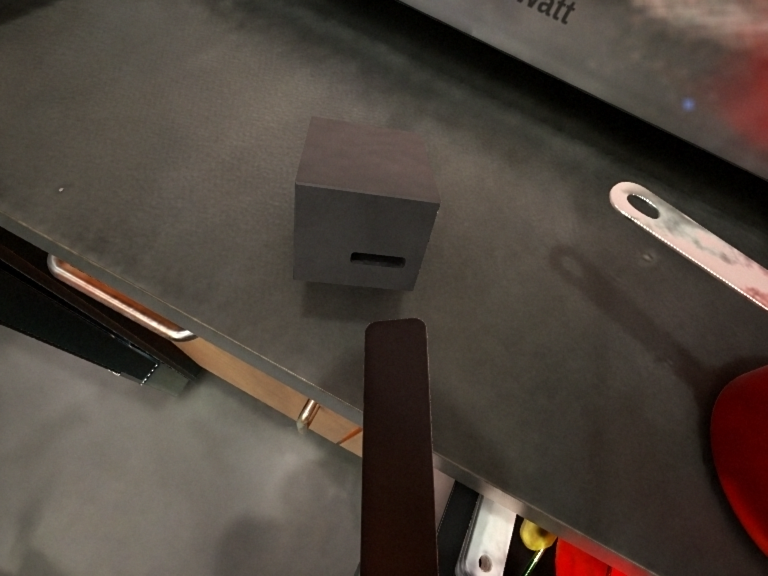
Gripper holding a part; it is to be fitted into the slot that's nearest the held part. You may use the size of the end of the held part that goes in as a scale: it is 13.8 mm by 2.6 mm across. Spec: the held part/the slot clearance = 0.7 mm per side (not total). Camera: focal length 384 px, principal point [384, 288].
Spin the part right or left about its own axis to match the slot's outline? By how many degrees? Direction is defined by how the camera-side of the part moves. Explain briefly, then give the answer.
Across its leading end, its midline runs from [367, 323] to [423, 318]
Matched to the slot, that would run from [367, 317] to [422, 324]
So it's rolled about 18° left
Final answer: Right, 18 degrees

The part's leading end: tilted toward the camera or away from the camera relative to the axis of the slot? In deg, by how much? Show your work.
If it were straight, the part would be seen about 48° from end-on
It's seen about 47° from end-on
Its tail end leans 48 - 47 = 1° toward the camera, so its leading end points away from the camera
Final answer: Away, 1 degree

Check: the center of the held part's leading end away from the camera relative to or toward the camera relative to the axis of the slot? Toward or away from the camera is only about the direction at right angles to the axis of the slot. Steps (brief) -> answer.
Leading end at [395, 321], slot at [378, 260]
Gap along the axis ≈ 23.3 mm
Pushed straight in, it lands at [389, 257]
Its miss has a component of 2.3 px toward the camera
Scale that way ≈ 2.89 px/mm
Offset = 2.3 / 2.89 = 0.8 mm
Final answer: Toward

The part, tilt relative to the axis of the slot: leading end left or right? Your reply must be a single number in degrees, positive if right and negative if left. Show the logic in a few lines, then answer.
Leading end at [395, 321]
30 mm back along its center line: [397, 452]
If it were straight, that would be at [407, 453]
The difference has a component of 10.1 px left
At about 5.93 px/mm, that's 10.1 / 5.93 = 1.7 mm
Its tail end leans asin(1.7 / 30) = 3° that way, so its leading end points right
Final answer: 3

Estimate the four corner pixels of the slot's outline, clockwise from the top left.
[351, 251], [406, 257], [403, 268], [349, 263]

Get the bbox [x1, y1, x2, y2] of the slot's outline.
[349, 251, 406, 268]

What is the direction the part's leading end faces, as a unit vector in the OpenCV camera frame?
[0.01, -0.67, 0.74]
